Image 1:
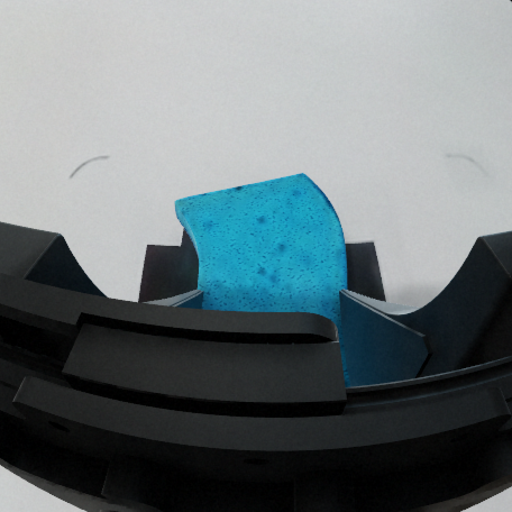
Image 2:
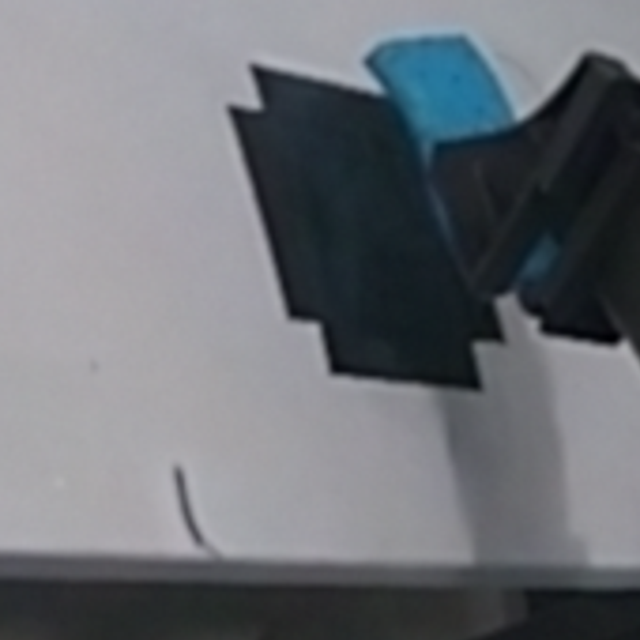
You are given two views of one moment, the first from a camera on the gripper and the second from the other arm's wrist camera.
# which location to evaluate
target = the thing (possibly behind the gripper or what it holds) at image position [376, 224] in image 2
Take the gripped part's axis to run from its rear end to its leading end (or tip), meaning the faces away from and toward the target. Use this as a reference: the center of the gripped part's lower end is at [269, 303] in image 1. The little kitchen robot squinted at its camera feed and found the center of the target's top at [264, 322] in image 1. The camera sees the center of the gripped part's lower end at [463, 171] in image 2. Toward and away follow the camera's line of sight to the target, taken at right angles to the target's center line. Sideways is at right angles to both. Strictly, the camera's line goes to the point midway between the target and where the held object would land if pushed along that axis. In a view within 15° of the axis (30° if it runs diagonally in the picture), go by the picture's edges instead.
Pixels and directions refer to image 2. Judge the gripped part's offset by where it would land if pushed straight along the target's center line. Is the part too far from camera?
No

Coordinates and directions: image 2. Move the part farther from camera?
Yes

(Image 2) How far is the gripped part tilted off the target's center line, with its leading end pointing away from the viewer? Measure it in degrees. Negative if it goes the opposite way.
-0.4

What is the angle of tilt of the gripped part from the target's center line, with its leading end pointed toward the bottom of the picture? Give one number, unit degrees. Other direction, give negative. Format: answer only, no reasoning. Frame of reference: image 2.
-0.2
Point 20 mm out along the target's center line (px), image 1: [267, 312]
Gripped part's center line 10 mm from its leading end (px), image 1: [270, 296]
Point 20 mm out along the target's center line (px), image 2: [402, 202]
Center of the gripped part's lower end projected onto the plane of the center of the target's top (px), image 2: [378, 240]
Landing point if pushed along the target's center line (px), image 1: [261, 335]
